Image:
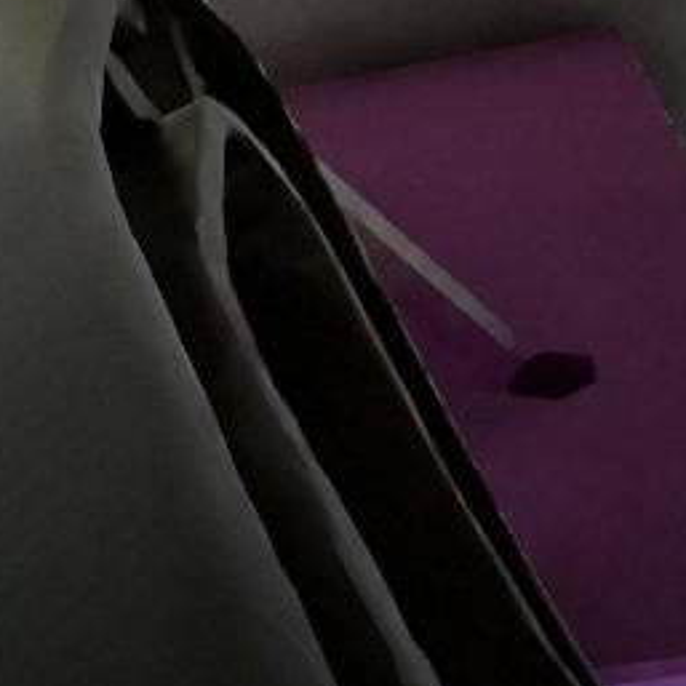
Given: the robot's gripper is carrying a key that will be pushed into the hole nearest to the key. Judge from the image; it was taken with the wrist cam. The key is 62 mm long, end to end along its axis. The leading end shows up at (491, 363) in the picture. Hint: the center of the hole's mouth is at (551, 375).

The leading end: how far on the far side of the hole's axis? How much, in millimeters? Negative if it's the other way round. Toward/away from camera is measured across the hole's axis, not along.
-4
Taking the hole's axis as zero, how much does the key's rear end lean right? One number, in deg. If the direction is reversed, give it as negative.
-17
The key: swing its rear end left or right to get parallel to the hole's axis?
Right
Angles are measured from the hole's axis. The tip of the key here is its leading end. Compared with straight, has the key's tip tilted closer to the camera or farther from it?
Farther from the camera.
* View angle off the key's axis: 29°
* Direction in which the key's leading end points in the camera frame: [0.53, 0.48, 0.70]
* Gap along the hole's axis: 4 mm
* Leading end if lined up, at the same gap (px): (541, 320)
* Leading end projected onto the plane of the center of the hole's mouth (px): (502, 420)
